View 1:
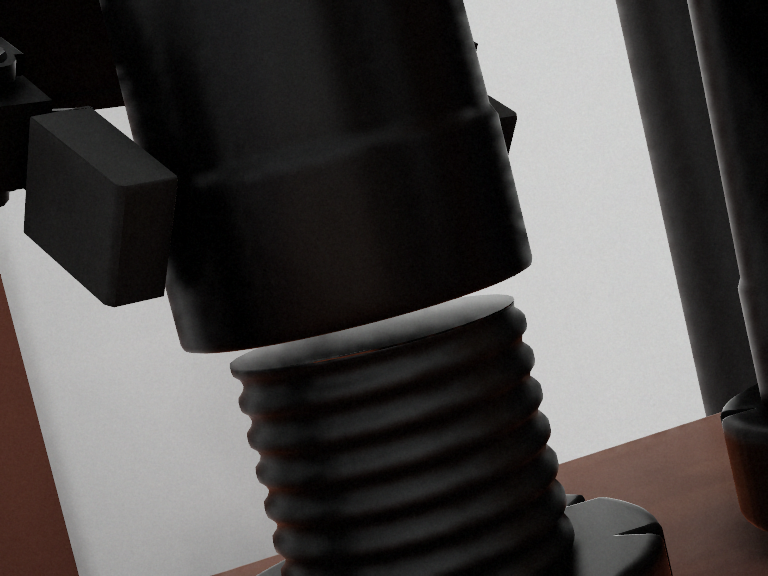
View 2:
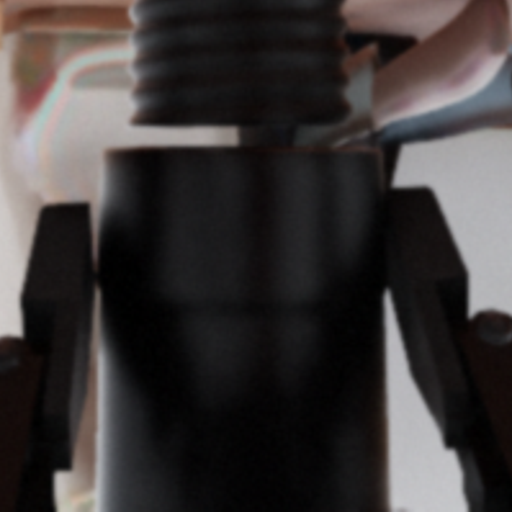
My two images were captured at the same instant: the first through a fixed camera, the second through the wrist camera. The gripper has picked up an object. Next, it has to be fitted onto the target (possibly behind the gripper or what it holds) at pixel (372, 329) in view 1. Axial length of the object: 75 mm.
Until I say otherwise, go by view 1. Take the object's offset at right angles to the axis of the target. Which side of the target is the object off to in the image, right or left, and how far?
Left, 1 mm
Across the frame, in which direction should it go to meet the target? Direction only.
right
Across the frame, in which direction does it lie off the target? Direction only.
left
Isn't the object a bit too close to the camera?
No
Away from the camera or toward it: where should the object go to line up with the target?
Toward it
